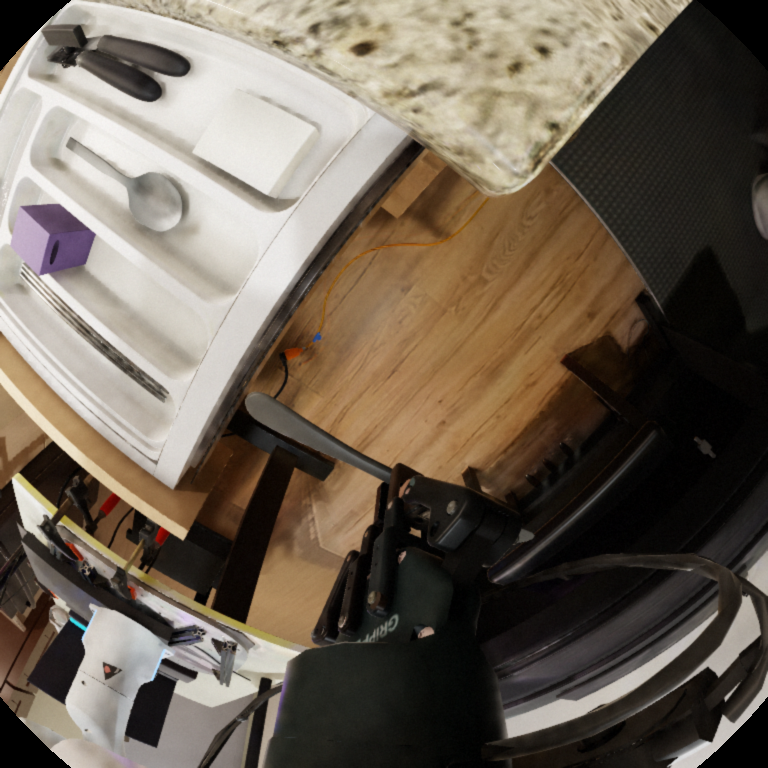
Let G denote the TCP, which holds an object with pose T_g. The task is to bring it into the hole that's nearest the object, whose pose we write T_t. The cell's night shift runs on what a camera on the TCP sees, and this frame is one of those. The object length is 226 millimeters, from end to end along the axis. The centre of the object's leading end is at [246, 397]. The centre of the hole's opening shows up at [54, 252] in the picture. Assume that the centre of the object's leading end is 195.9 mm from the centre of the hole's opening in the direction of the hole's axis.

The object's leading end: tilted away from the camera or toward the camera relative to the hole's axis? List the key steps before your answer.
If it were straight, the object would be seen about 87° from end-on
It's seen about 79° from end-on
Its rear end leans 87 - 79 = 8° toward the camera, so its leading end points away from the camera
=> Away
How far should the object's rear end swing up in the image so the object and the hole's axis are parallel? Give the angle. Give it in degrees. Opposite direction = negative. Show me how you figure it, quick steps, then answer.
Leading end at [246, 397]
50 mm back along its center line: [317, 439]
If it were straight, that would be at [314, 442]
The difference has a component of 4.1 px up in the image
At about 1.63 px/mm, that's 4.1 / 1.63 = 2.5 mm
Its rear end leans asin(2.5 / 50) = 3° that way, so its leading end points down in the image
=> -3
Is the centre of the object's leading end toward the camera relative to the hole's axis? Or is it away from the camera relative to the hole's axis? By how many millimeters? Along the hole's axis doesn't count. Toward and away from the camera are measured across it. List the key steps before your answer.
Leading end at [246, 397], hole at [54, 252]
Gap along the axis ≈ 195.9 mm
Pushed straight in, it lands at [48, 241]
Its miss has a component of 10.8 px toward the camera
Scale that way ≈ 0.8 px/mm
Offset = 10.8 / 0.8 = 13.5 mm
=> Toward, 13.5 mm
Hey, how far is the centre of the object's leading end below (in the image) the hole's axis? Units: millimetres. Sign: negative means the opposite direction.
-3.0
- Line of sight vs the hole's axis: 47 deg
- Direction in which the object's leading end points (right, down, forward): [-0.86, -0.50, -0.14]
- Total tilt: 8 deg
